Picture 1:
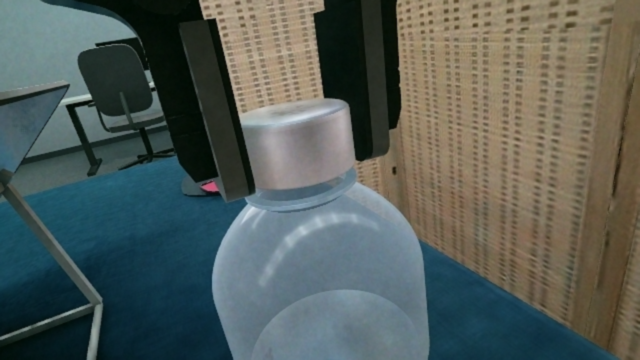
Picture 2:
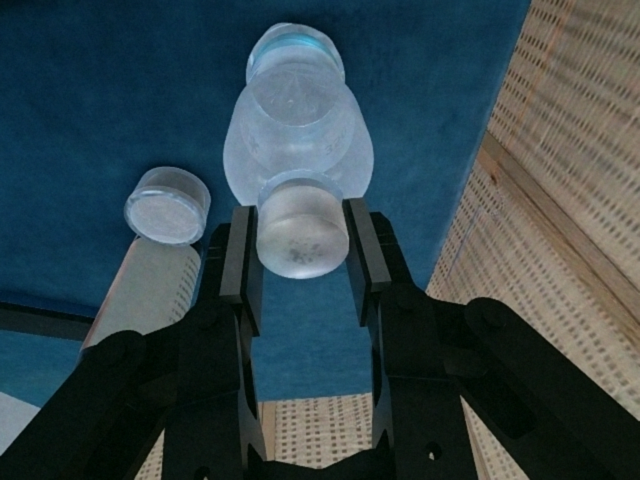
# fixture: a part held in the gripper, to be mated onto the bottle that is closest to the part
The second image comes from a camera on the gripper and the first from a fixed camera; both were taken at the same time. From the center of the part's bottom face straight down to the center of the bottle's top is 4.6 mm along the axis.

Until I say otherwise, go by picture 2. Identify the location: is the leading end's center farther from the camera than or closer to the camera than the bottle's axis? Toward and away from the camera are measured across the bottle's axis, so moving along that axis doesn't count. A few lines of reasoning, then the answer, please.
Picture 2: leading end at x=301, y=220, bottle at x=301, y=207
Picture 1: leading end at x=298, y=166, bottle at x=300, y=180
Let g be the gap along the axis, d the offset away from picture 2's camera, and s the offset to the right in picture 2
s ≈ -0.2 mm
In picture 2 it looks 4.5 mm out along the axis: 0.64 g + 0.77 d = 4.5
In picture 1 it looks 3.6 mm out along the axis: 0.94 g - 0.34 d + 0.1 s = 3.6
Solving: g = 4.6 mm, d = 2.0 mm
Final answer: farther

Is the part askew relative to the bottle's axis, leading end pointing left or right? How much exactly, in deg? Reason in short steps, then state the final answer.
Leading end at x=301, y=220
10 mm back along its center line: x=302, y=240
If it were straight, that would be at x=302, y=240
The difference has a component of 0.6 px right
At about 3.03 px/mm, that's 0.6 / 3.03 = 0.2 mm
Its back end leans asin(0.2 / 10) = 1° that way, so its leading end points left
Final answer: 1 deg left

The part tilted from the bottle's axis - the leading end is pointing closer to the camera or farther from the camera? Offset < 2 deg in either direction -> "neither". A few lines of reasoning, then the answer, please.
If it were straight, the part would be seen about 42° from end-on
It's seen about 42° from end-on
Its back end leans 42 - 42 = 0°
Final answer: neither
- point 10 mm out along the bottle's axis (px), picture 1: x=293, y=145
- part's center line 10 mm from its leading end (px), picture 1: x=292, y=129
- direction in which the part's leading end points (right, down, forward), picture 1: [0.15, 0.92, 0.36]
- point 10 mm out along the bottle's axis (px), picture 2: x=302, y=226
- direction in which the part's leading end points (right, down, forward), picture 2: [-0.09, -0.72, 0.69]
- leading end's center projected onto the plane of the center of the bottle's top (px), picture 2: x=301, y=211
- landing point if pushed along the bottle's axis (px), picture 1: x=301, y=182

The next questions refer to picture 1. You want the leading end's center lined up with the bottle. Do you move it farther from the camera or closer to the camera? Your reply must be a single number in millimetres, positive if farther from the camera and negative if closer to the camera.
2.0

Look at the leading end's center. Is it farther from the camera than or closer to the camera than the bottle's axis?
closer
